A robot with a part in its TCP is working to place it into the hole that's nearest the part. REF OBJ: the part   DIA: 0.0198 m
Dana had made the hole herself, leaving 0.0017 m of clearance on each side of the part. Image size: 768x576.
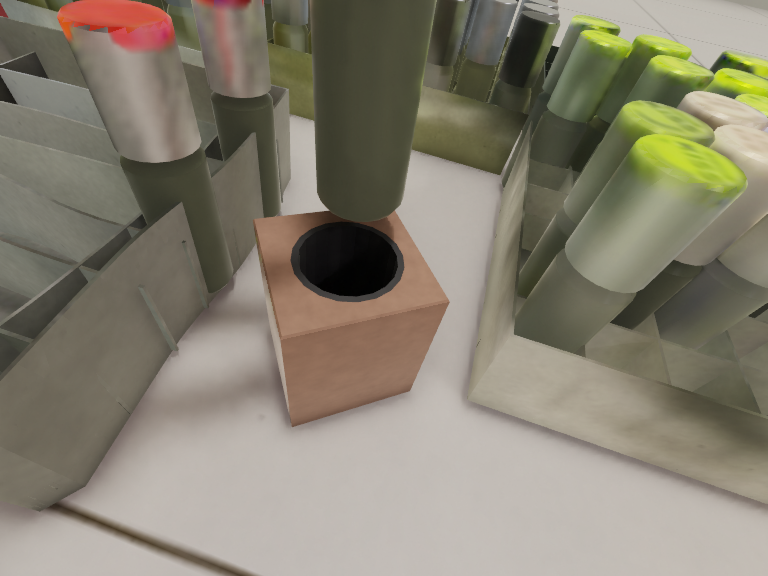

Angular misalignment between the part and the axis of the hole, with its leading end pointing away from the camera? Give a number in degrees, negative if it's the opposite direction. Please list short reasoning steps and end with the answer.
Leading end at (360, 198)
30 mm back along its center line: (369, 53)
If it were straight, that would be at (376, 55)
The difference has a component of 0.8 px away from the camera
At about 1.89 px/mm, that's 0.8 / 1.89 = 0.4 mm
Its upper end leans asin(0.4 / 30) = 1° that way, so its leading end points towards the camera
=> -1
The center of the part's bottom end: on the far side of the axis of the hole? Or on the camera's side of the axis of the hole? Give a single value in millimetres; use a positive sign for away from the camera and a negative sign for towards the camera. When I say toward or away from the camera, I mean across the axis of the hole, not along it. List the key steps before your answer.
Leading end at (360, 198), hole at (348, 258)
Gap along the axis ≈ 9.2 mm
Pushed straight in, it lands at (356, 228)
Its miss has a component of 29.8 px away from the camera
Scale that way ≈ 2.75 px/mm
Offset = 29.8 / 2.75 = 10.8 mm
=> 10.8
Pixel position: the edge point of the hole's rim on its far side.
(352, 226)
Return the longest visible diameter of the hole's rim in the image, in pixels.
99 px
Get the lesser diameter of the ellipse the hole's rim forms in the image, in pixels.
70 px
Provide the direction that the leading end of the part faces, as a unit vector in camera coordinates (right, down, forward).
[-0.10, 0.66, 0.74]
